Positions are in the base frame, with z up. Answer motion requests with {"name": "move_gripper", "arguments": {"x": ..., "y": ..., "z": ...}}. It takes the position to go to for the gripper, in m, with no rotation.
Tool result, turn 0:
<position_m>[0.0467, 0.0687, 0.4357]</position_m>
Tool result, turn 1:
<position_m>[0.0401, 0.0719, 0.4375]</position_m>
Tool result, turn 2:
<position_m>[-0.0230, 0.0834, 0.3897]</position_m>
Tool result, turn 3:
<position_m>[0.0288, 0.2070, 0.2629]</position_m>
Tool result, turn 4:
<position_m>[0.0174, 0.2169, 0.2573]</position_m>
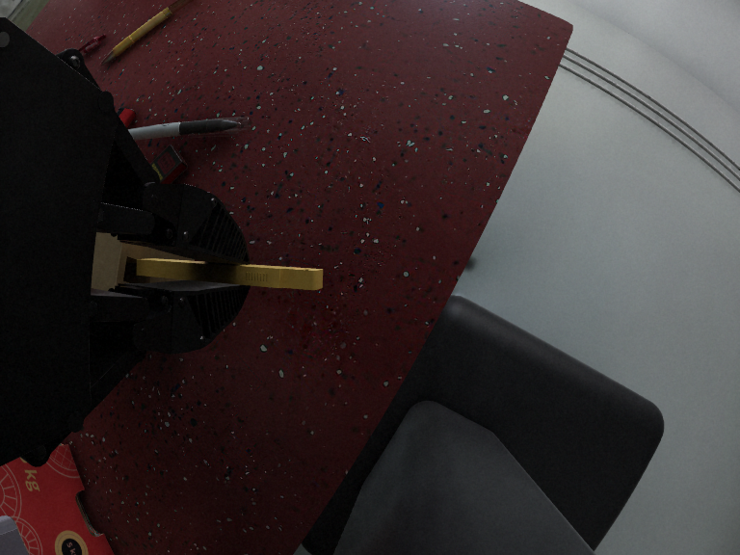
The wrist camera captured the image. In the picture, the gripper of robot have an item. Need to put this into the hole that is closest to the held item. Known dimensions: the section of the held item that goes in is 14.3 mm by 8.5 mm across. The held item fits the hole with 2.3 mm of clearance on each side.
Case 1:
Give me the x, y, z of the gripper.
[0.0174, 0.2169, 0.2573]
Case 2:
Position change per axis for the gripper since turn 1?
[-0.0227, 0.1450, -0.1802]
